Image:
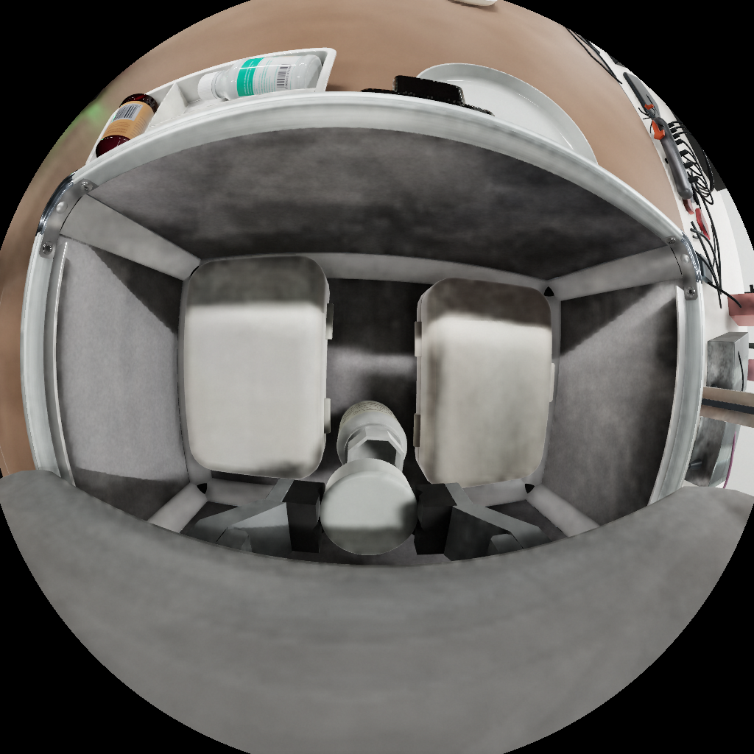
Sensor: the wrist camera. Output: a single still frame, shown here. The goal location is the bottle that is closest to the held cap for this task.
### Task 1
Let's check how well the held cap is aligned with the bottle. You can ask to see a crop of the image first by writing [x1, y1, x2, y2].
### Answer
[280, 400, 430, 550]
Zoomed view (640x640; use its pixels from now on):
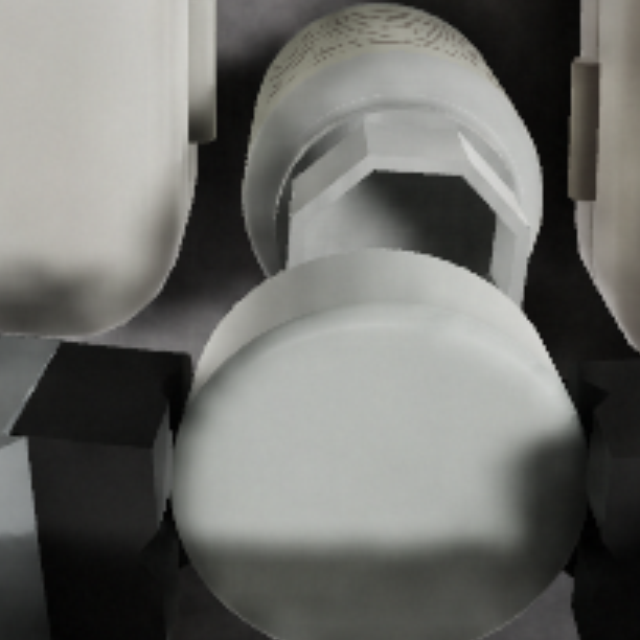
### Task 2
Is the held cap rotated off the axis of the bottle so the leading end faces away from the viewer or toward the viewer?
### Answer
away
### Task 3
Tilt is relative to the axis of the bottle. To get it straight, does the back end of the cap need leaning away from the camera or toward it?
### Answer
Away from the camera
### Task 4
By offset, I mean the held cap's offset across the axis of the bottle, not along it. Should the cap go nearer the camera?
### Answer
Yes
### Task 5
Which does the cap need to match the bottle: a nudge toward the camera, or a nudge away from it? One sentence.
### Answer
It needs a nudge toward the camera.
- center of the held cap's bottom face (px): (375, 419)
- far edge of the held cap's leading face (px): (400, 569)
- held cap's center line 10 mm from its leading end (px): (380, 476)
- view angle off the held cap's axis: 25°
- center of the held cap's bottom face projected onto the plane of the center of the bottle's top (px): (363, 316)
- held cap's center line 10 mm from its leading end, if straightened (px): (382, 487)
